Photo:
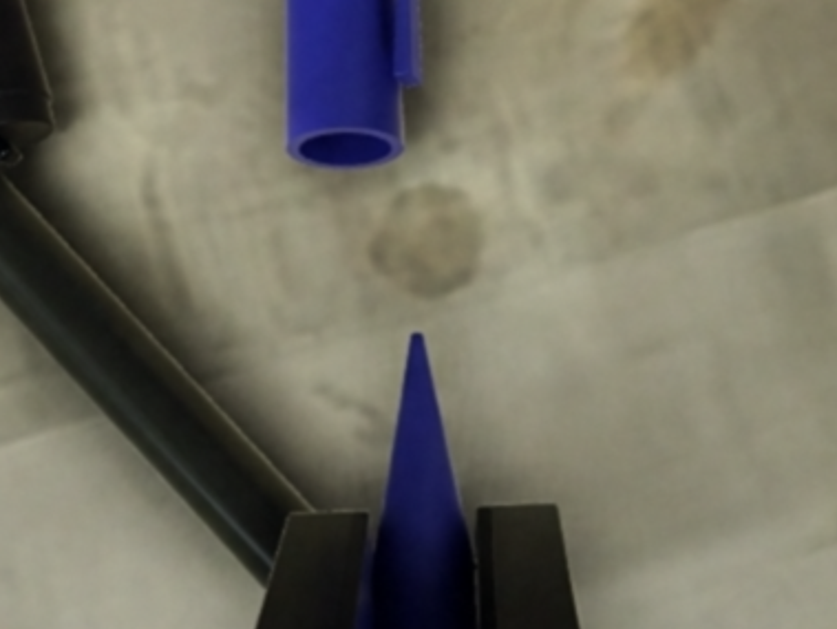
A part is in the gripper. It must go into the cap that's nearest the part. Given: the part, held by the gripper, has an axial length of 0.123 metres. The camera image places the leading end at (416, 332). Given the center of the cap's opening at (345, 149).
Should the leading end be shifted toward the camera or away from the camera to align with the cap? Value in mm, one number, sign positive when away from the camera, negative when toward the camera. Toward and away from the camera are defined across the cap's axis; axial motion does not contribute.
9.5

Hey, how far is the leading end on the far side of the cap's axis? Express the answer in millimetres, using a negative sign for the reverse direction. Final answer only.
-9.5

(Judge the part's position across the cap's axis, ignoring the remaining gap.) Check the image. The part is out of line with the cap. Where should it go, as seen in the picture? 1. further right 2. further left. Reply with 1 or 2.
2

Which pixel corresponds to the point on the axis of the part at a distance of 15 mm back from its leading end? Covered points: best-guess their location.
(421, 511)

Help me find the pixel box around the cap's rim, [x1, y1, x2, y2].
[298, 132, 391, 165]

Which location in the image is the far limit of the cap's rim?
(347, 165)

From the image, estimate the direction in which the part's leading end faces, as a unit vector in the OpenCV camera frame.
[-0.05, -0.97, 0.25]

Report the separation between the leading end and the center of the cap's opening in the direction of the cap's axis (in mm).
20.7 mm

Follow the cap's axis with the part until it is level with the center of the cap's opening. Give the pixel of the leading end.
(407, 111)

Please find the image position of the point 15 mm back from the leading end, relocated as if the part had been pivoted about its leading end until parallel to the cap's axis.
(424, 511)

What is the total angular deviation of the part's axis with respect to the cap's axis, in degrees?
1 degree
